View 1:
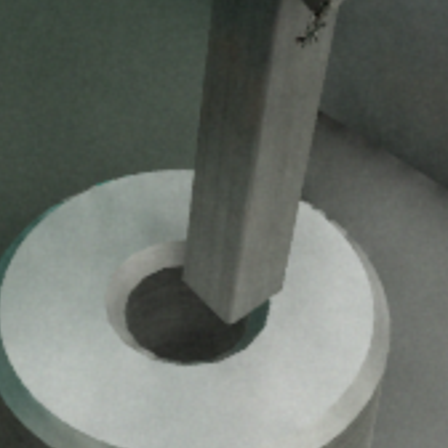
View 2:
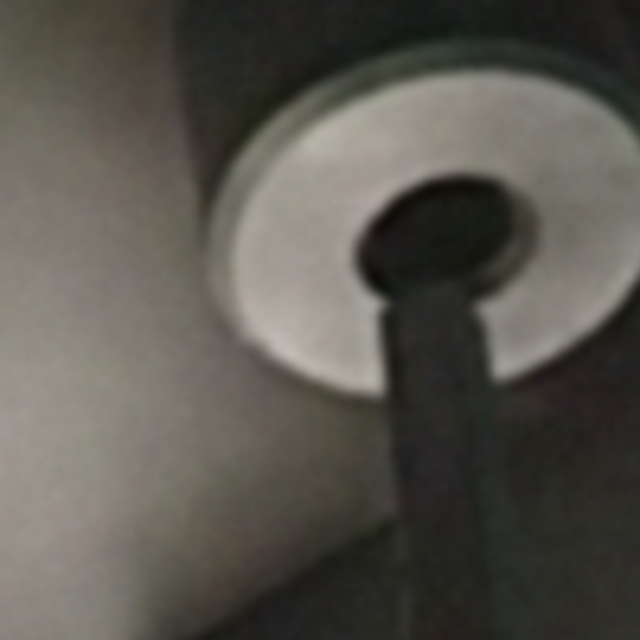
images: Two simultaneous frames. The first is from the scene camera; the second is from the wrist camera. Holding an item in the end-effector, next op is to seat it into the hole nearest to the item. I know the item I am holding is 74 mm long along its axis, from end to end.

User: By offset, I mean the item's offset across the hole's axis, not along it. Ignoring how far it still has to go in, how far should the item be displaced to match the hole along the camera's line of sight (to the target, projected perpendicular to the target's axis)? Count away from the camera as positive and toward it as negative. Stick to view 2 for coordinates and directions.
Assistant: -3.6 mm
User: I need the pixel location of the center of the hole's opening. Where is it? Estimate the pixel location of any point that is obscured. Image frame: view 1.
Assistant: (187, 300)
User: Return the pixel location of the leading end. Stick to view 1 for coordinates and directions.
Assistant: (232, 284)
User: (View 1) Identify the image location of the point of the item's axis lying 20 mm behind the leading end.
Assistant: (250, 162)
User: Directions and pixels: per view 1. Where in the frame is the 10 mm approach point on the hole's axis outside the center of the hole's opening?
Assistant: (190, 237)
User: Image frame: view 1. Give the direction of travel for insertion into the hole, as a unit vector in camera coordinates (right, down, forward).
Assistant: [-0.06, 0.73, 0.68]
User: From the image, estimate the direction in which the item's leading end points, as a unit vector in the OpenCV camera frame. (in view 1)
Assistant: [-0.11, 0.66, 0.74]
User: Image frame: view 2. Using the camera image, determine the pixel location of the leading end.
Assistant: (430, 313)
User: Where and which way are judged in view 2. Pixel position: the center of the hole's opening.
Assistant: (447, 244)
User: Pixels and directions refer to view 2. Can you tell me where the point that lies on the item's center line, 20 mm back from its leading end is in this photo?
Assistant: (450, 480)
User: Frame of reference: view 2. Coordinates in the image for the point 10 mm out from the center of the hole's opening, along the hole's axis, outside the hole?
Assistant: (469, 321)
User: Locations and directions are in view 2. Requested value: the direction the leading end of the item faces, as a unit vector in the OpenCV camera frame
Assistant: [-0.08, -0.80, 0.60]
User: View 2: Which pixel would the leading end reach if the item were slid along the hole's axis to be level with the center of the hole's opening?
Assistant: (421, 280)
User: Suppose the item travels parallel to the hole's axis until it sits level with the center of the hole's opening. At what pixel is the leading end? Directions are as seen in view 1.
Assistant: (230, 311)
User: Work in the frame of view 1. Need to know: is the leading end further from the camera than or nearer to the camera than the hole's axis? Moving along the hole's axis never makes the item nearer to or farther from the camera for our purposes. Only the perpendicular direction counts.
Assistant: nearer
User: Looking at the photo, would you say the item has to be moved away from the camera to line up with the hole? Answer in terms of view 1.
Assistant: Yes
